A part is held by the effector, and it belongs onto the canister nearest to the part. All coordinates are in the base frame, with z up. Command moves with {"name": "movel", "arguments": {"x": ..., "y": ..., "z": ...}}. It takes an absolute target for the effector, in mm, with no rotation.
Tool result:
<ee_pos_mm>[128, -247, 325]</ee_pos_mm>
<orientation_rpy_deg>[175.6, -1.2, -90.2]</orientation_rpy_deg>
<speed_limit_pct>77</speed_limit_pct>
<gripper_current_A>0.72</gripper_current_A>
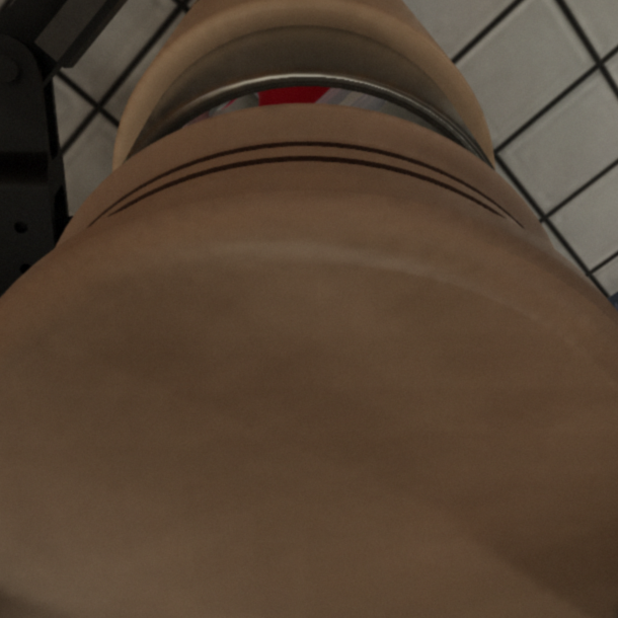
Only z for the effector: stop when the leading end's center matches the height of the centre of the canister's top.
{"name": "movel", "arguments": {"x": 128, "y": -247, "z": 312}}
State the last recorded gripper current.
0.72 A
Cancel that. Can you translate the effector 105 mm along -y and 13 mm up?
{"name": "movel", "arguments": {"x": 128, "y": -352, "z": 338}}
